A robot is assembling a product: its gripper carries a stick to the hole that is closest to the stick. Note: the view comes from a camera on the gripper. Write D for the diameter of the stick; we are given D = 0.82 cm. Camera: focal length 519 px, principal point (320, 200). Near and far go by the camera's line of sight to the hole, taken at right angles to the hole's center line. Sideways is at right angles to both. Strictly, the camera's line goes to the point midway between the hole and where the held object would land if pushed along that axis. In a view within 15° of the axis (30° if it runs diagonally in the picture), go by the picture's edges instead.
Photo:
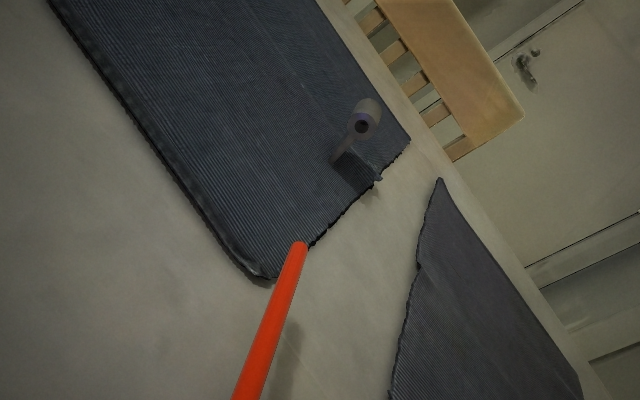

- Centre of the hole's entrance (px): (361, 126)
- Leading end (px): (299, 248)
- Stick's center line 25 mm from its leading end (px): (288, 278)
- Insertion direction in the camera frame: [0.21, -0.43, 0.88]
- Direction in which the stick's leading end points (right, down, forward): [0.14, -0.40, 0.90]
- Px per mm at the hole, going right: 1.4
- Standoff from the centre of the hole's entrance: 164.3 mm
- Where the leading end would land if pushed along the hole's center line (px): (353, 135)
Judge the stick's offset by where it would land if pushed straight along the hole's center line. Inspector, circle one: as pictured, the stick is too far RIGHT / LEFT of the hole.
Left
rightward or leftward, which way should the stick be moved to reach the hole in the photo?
rightward
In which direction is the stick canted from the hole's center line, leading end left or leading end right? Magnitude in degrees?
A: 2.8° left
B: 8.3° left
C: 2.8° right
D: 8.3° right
A
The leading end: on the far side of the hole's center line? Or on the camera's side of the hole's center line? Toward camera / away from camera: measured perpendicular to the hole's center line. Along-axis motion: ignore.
Far side
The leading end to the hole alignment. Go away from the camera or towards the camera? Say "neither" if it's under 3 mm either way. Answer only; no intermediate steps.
Towards
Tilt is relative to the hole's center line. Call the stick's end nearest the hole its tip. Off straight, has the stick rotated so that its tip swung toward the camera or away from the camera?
Away from the camera
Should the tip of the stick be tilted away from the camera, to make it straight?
No
